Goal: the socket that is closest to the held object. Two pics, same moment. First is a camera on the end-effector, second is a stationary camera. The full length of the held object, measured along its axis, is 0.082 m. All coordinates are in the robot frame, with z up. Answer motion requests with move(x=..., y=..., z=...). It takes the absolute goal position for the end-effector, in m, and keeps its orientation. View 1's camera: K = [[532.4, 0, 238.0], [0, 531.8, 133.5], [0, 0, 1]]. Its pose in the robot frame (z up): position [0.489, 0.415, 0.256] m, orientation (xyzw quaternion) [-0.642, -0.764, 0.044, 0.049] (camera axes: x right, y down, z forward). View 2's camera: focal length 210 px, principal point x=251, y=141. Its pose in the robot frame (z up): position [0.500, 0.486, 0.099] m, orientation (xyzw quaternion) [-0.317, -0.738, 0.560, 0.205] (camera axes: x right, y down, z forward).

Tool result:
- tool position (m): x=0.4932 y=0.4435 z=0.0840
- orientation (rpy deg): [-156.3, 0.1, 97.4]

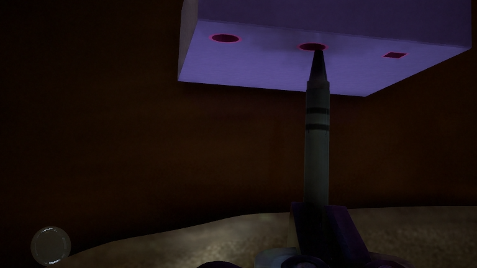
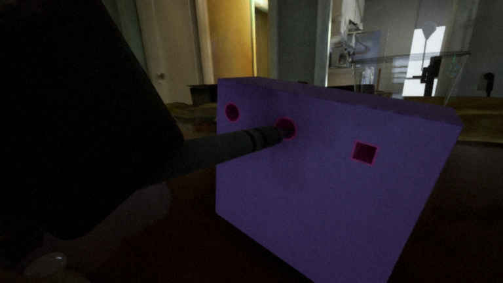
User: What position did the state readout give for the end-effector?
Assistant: x=0.4932 y=0.4435 z=0.0840
